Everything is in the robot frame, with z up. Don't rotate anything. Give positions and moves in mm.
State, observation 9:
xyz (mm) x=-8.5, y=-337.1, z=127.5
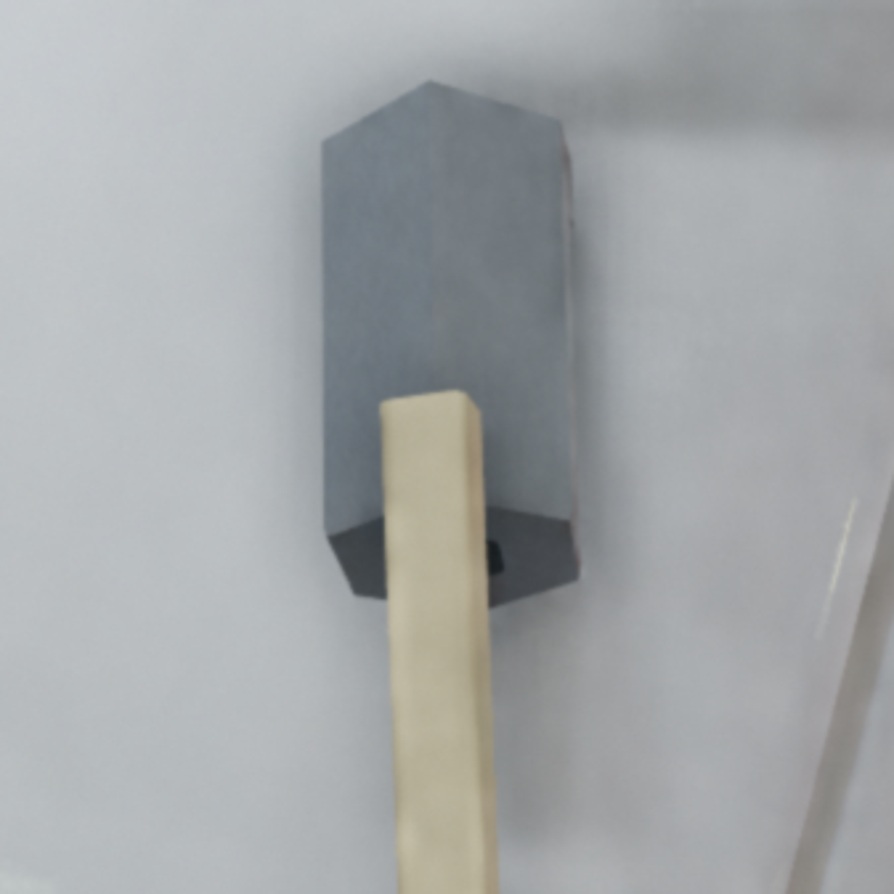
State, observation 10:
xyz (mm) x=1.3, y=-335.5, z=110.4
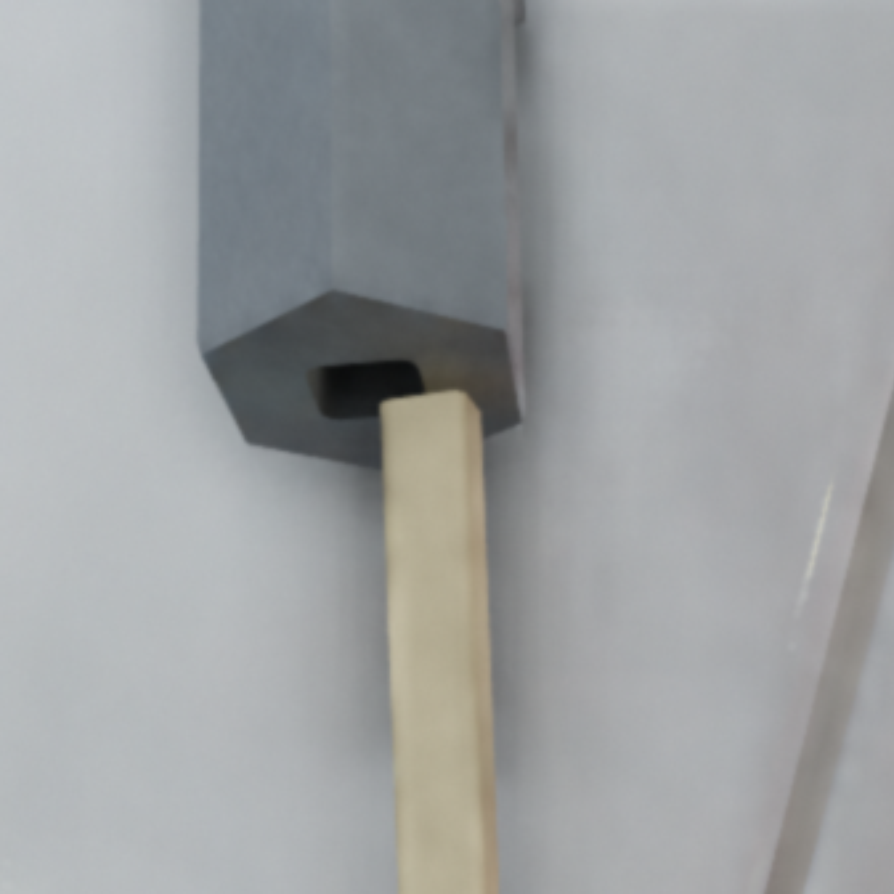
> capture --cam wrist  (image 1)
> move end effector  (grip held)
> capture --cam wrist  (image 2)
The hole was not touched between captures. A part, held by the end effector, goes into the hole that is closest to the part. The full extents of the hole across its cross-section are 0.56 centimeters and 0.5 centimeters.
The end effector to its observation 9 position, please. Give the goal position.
x=-8.5, y=-337.1, z=127.5
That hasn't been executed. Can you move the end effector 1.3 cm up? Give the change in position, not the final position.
x=0.0, y=0.0, z=13.0
